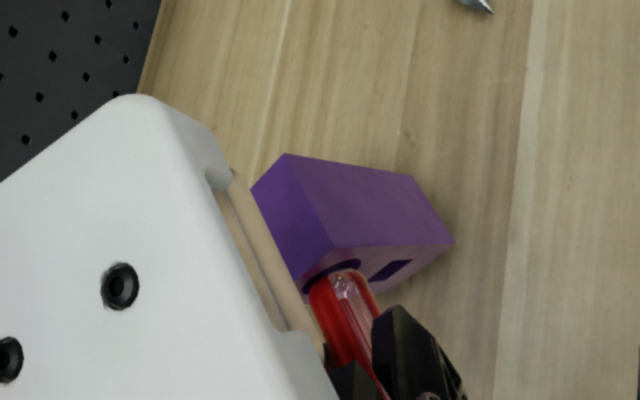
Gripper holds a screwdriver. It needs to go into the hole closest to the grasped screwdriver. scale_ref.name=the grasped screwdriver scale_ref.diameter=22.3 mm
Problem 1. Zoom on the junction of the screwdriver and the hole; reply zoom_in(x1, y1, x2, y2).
zoom_in(250, 210, 420, 380)
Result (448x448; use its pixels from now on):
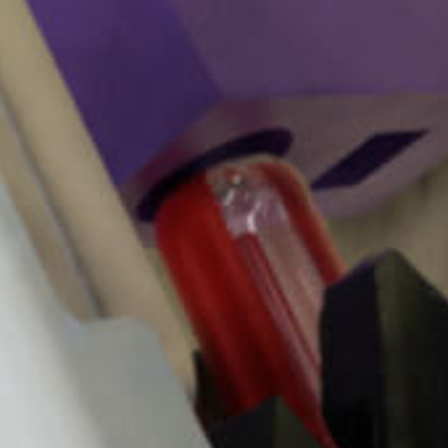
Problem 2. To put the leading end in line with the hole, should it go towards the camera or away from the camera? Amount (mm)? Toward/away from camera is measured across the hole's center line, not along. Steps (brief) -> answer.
Leading end at (215, 179), hole at (215, 176)
Gap along the axis ≈ 0.4 mm
Pushed straight in, it lands at (214, 177)
Its miss has a component of 0.1 px away from the camera
Scale that way ≈ 2.04 px/mm
Offset = 0.1 / 2.04 = 0.0 mm
Answer: 0.0 mm
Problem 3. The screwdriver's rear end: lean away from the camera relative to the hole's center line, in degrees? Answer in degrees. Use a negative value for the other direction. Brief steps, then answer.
If it were straight, the screwdriver would be seen about 74° from end-on
It's seen about 73° from end-on
Its rear end leans 74 - 73 = 1° towards the camera, so its leading end points away from the camera
Answer: -1
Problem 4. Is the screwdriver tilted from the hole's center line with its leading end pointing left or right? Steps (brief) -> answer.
Leading end at (215, 179)
30 mm back along its center line: (309, 384)
If it were straight, that would be at (319, 380)
The difference has a component of 11.0 px left
At about 7.79 px/mm, that's 11.0 / 7.79 = 1.4 mm
Its rear end leans asin(1.4 / 30) = 3° that way, so its leading end points right
Answer: Right
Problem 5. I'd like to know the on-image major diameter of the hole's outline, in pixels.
177 px
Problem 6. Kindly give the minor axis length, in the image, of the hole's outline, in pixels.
50 px
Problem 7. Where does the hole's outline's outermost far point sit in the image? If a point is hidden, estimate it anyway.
(226, 197)
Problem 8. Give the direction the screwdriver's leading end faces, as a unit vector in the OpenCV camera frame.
[-0.39, -0.81, 0.43]
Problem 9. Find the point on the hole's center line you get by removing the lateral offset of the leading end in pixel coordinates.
(216, 179)
